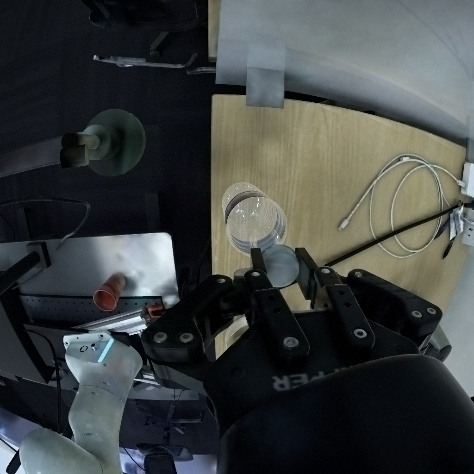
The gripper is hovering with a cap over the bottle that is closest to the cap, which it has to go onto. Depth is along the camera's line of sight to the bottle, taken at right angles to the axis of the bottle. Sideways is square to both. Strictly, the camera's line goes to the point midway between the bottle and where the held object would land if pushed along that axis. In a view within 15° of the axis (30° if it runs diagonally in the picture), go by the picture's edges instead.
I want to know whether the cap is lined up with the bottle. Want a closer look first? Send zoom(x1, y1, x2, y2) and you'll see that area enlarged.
zoom(230, 200, 330, 300)
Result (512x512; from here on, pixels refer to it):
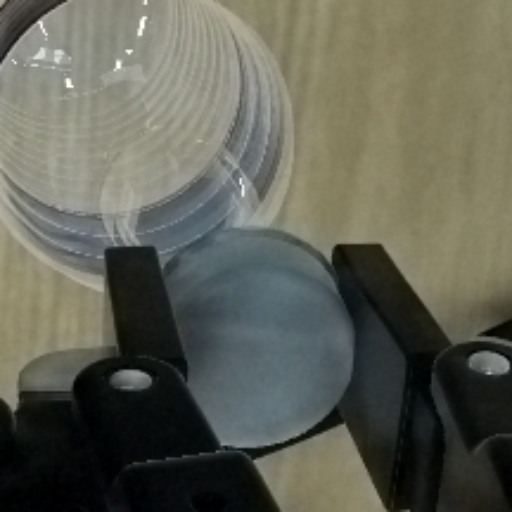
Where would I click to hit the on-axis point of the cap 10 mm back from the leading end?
(256, 355)
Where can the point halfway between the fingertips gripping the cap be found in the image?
(238, 308)
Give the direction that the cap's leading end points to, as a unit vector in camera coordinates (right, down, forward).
[-0.01, -0.34, 0.94]
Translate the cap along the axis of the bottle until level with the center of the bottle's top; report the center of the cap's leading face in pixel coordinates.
(190, 228)
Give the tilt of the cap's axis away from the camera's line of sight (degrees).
27.7
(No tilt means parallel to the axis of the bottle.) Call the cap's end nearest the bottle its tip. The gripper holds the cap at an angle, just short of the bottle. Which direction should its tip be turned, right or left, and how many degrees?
Left, 4.2 degrees
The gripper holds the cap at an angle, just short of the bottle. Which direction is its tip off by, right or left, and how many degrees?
Right, 4.2 degrees
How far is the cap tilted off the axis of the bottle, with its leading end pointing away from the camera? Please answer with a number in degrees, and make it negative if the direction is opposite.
2.6
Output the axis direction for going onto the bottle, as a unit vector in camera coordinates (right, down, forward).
[-0.09, -0.34, 0.94]
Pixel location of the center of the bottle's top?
(189, 227)
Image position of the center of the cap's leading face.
(243, 322)
